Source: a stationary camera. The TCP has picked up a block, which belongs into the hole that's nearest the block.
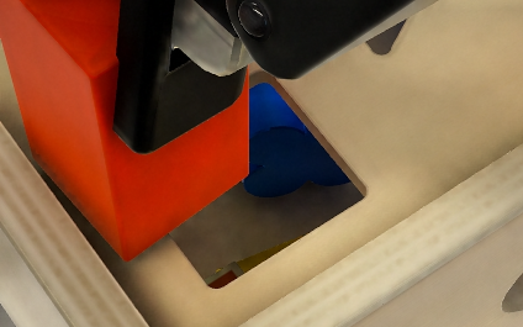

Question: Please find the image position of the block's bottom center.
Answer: (141, 166)
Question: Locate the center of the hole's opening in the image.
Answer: (240, 174)
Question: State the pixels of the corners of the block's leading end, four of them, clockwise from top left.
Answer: (29, 157), (155, 74), (252, 175), (126, 265)
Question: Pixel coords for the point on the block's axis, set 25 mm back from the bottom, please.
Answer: (131, 92)
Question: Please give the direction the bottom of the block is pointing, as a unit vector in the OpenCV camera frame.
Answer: [-0.10, 0.44, 0.89]
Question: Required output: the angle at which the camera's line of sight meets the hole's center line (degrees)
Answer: 31 deg
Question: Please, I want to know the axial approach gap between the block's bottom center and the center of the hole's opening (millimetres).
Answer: 1 mm
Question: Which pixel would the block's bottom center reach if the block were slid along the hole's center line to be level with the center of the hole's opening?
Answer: (142, 170)
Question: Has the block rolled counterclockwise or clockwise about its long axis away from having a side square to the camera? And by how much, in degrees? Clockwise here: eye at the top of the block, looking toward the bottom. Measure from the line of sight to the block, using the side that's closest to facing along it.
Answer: counterclockwise, 31 deg
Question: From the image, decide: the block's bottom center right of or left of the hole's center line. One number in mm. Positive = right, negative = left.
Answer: -18
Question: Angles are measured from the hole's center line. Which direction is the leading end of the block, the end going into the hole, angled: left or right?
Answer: left
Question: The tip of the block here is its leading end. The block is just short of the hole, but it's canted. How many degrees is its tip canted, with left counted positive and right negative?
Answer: +3°
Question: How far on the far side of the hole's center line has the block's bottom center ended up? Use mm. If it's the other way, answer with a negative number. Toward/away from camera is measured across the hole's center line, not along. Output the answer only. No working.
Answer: 5
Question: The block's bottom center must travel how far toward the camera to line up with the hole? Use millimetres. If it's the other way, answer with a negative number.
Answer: 5
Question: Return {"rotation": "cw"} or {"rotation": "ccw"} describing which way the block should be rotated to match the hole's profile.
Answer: {"rotation": "cw"}
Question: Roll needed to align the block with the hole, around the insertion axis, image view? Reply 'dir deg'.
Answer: cw 6
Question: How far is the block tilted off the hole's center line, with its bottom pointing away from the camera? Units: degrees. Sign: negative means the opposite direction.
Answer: 2
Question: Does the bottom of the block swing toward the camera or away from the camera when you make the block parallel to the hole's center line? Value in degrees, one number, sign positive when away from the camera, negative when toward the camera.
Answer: -2
